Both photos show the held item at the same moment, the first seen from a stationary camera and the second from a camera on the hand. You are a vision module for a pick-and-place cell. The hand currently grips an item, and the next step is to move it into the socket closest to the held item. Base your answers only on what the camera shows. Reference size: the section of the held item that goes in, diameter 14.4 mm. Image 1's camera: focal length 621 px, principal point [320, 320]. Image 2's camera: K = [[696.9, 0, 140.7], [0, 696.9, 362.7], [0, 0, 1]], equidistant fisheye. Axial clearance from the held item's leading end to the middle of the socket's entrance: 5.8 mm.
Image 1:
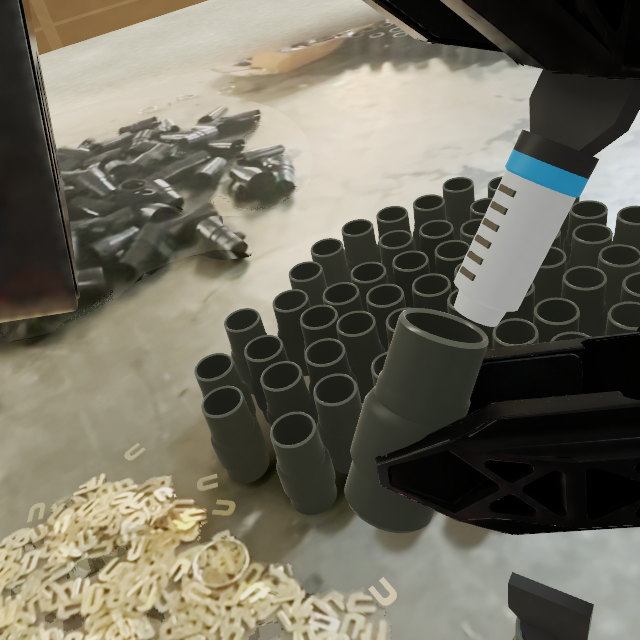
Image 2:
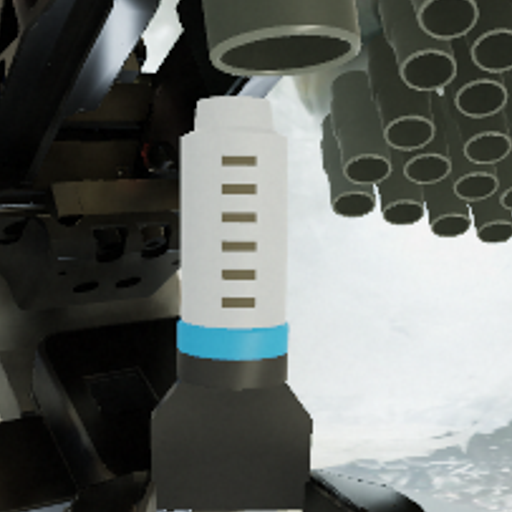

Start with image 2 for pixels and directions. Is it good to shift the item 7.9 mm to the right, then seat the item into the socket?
No. Tilt the item's rear end 6.2° to the right and 4.3° nearer to the camera, pivoting on its leading end. Then make that move, and slide it straight in.
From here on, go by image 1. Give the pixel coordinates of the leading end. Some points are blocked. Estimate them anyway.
[475, 315]
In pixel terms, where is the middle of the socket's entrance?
[444, 325]
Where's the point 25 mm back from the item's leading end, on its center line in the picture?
[529, 206]
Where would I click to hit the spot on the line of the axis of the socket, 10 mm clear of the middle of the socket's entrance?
[457, 284]
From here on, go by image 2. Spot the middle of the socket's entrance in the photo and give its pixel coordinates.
[286, 57]
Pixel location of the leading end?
[234, 102]
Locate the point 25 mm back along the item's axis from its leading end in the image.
[234, 283]
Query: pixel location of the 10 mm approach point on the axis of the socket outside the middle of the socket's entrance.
[295, 126]
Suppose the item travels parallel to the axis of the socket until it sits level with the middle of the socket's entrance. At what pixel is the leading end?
[229, 62]
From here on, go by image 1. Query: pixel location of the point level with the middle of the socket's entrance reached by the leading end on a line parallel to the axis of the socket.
[467, 339]
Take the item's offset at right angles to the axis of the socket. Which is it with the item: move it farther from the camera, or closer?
Move it farther from the camera, 5.4 mm.
